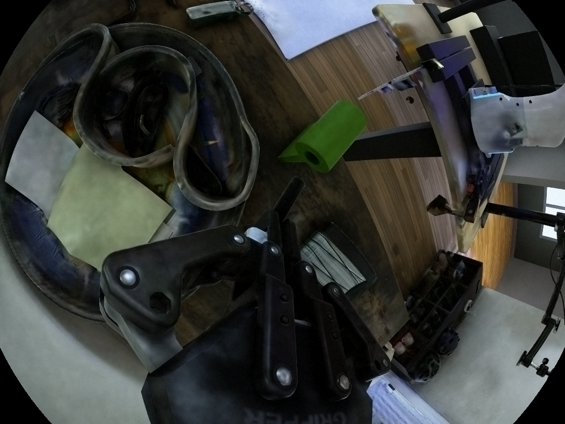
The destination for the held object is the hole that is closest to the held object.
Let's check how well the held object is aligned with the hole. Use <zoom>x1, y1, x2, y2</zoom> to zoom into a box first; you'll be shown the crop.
<zoom>250, 140, 350, 240</zoom>
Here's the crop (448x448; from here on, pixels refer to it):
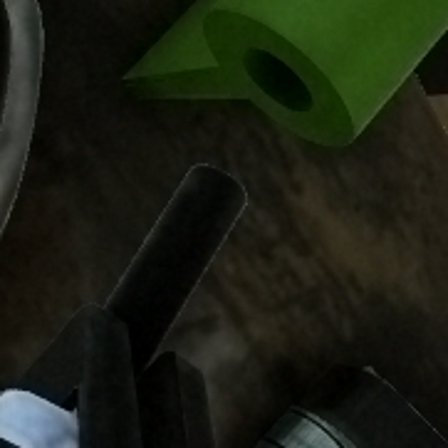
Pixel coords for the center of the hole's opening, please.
(276, 80)
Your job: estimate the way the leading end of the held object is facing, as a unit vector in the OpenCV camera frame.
[0.53, -0.85, 0.07]
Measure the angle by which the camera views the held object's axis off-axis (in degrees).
76°
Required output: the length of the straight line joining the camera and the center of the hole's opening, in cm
15.8 cm
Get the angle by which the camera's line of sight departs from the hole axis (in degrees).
68°
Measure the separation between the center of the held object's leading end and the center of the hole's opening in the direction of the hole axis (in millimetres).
19 mm
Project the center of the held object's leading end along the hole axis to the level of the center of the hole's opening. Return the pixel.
(302, 88)
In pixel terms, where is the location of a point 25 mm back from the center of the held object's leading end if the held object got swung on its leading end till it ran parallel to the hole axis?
(115, 300)
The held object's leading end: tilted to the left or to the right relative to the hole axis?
left
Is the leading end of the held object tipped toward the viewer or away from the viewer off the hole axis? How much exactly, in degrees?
toward, 1°
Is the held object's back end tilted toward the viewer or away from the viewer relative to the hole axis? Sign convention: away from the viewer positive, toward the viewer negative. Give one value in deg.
1
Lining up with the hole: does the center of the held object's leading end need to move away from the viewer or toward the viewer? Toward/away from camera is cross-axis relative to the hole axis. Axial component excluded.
away
